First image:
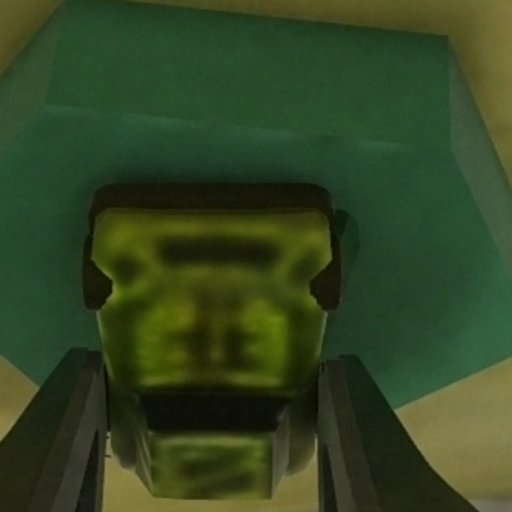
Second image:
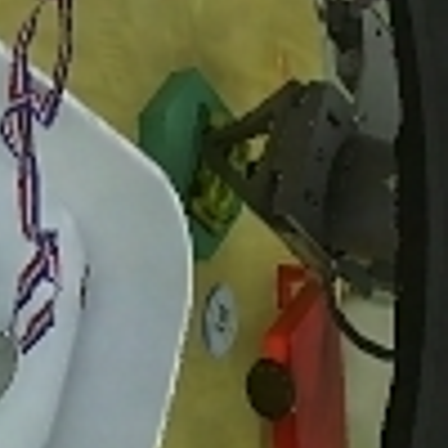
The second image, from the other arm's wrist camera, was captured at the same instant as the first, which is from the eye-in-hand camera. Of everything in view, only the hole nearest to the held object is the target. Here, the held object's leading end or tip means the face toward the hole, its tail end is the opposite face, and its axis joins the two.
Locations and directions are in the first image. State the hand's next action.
Tilt the held object's tail end 4 degrees left and 8 degrees away from the camera, pivoting on its leading end. Roll it 6 degrees clockwise, as seen from its tail end. Move the held object 6.3 mm away from the camera. Then slide it straight in.
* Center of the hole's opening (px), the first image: [215, 308]
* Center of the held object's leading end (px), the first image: [212, 312]
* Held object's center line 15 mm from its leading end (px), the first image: [211, 395]
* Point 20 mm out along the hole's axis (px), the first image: [204, 425]
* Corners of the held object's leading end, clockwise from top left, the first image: [80, 176], [343, 175], [316, 419], [111, 417]
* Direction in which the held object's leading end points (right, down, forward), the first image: [0.05, -0.77, 0.64]
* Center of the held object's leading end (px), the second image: [210, 174]
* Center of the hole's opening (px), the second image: [205, 163]
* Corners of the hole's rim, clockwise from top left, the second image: [199, 96], [228, 133], [210, 231], [181, 196]
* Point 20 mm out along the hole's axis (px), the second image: [233, 160]
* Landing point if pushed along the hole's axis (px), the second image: [204, 174]
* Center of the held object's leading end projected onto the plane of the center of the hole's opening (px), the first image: [214, 287]
